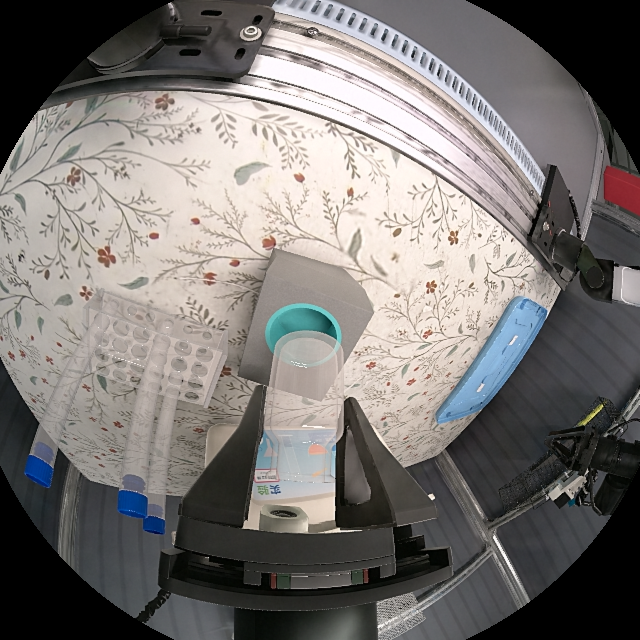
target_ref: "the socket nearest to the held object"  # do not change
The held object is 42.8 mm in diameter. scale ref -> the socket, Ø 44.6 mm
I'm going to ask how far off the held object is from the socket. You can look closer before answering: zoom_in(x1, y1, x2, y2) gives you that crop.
zoom_in(230, 240, 530, 540)
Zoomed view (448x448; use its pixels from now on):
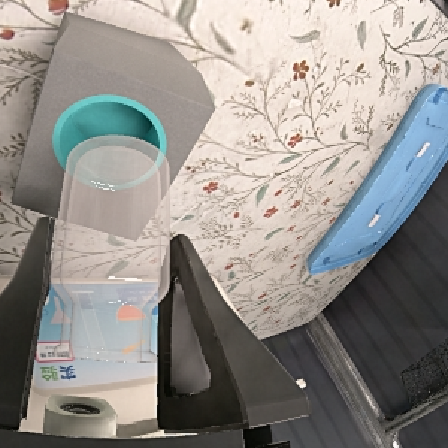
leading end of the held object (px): (118, 159)
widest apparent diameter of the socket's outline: 101 px
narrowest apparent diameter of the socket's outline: 83 px
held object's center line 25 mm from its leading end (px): (114, 214)
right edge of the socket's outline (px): (159, 151)
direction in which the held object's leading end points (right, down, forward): [0.04, -0.79, 0.61]
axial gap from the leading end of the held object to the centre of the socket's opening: 8.1 mm
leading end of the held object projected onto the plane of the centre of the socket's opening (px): (119, 148)
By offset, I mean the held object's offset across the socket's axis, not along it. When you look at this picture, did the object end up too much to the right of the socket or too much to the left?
right
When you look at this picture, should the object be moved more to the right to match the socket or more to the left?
left
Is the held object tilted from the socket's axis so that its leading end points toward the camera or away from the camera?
toward
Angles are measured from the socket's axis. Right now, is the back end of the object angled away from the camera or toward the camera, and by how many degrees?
Away from the camera, 23 degrees
